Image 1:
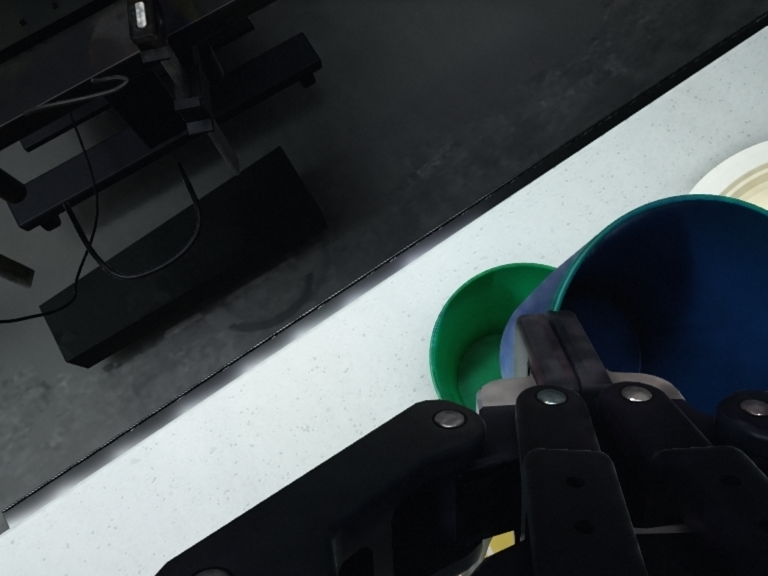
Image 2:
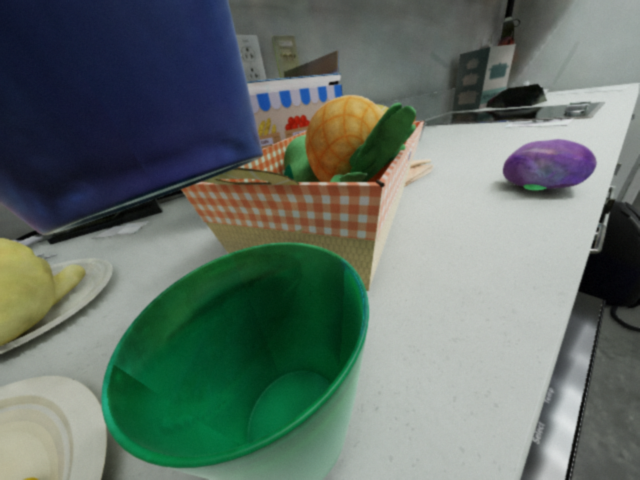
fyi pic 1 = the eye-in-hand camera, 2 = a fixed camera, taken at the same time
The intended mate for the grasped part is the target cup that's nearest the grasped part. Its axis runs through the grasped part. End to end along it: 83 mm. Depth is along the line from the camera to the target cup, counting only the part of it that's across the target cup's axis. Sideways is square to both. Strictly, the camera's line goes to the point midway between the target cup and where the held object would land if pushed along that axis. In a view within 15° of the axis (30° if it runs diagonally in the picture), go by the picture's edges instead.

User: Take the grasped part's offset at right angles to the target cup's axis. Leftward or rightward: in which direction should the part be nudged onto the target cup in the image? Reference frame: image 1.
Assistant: Leftward
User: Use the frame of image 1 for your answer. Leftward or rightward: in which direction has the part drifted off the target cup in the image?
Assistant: Rightward
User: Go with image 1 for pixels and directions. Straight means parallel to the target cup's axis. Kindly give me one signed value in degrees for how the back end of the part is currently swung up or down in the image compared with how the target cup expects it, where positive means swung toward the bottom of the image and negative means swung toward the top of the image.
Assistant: +9°
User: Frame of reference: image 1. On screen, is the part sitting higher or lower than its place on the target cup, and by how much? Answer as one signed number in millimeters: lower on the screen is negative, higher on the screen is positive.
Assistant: -6.1 mm
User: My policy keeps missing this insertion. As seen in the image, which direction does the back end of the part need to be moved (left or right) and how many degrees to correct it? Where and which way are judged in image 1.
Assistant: Left, 10 degrees
